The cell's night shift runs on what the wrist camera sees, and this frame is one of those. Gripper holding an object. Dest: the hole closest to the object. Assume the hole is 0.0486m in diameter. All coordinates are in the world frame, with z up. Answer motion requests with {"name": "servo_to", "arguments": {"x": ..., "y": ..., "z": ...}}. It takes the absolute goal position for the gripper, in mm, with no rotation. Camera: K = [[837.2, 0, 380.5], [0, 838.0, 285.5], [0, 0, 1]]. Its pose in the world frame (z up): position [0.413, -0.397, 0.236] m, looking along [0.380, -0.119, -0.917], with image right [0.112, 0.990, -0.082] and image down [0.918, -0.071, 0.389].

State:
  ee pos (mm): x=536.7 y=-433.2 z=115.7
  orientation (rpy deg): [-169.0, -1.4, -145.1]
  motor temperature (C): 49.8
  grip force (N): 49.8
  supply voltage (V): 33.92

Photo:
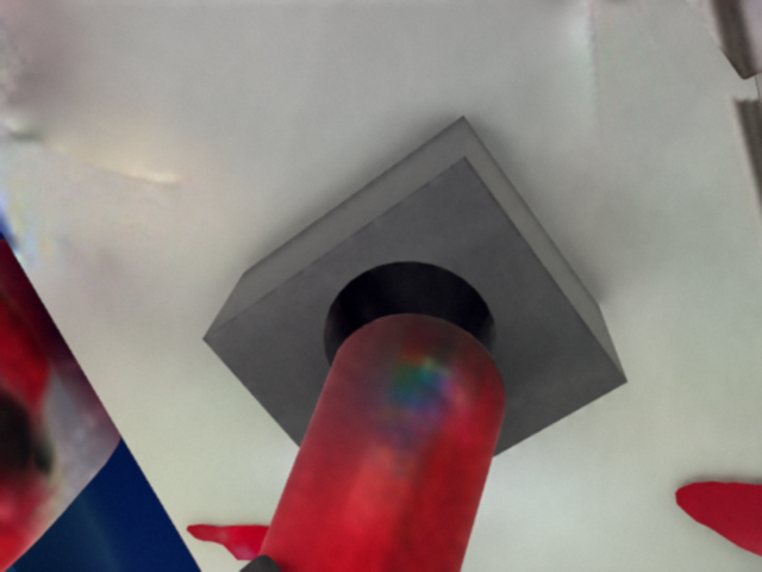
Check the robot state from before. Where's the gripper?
x=536.7 y=-433.2 z=115.7
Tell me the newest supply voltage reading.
33.92 V
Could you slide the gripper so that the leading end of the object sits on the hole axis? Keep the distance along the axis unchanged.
{"name": "servo_to", "arguments": {"x": 531.3, "y": -436.2, "z": 115.7}}
